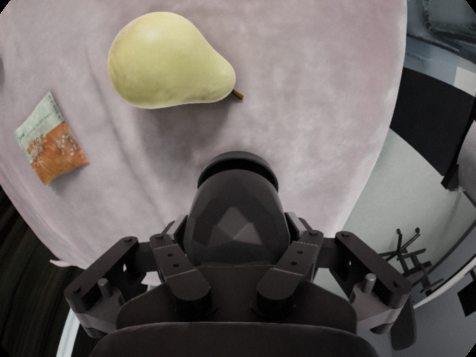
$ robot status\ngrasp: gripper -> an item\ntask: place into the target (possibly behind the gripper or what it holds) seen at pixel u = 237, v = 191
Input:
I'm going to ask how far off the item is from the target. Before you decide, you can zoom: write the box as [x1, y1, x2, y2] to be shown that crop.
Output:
[140, 117, 380, 357]
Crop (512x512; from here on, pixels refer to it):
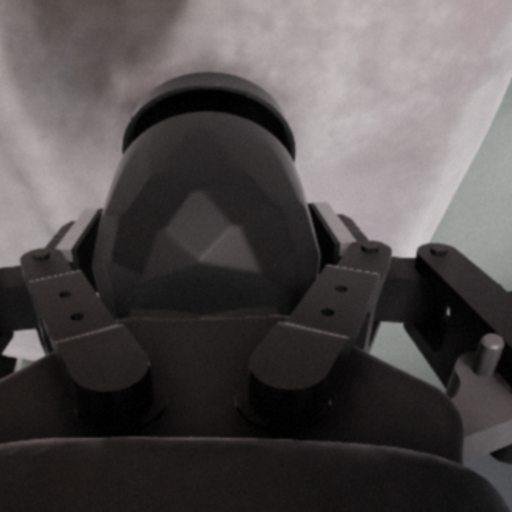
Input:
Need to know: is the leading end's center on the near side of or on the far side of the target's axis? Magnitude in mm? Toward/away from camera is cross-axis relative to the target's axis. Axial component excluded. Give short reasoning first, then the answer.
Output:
Leading end at (206, 200), target at (208, 159)
Gap along the axis ≈ 34.8 mm
Pushed straight in, it lands at (208, 145)
Its miss has a component of 14.7 px to the near side
Scale that way ≈ 1.63 px/mm
Offset = 14.7 / 1.63 = 9.0 mm
Final answer: 9.0 mm to the near side
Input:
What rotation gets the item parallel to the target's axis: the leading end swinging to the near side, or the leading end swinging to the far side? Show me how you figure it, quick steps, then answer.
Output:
Leading end at (206, 200)
50 mm back along its center line: (206, 286)
If it were straight, that would be at (202, 311)
The difference has a component of 20.4 px to the near side
At about 1.55 px/mm, that's 20.4 / 1.55 = 13.2 mm
Its back end leans asin(13.2 / 50) = 15° that way, so its leading end points to the far side
Final answer: Near side
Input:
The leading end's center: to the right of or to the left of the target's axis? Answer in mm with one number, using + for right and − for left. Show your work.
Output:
Leading end at (206, 200), target at (208, 159)
Gap along the axis ≈ 34.8 mm
Pushed straight in, it lands at (208, 145)
Its miss has a component of 0.5 px left
Scale that way ≈ 2.14 px/mm
Offset = 0.5 / 2.14 = 0.2 mm
Final answer: -0.2
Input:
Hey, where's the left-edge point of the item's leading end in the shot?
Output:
(113, 197)
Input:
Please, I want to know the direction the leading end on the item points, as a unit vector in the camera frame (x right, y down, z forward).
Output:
[0.00, -0.38, 0.92]
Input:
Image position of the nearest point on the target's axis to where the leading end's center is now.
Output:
(206, 215)
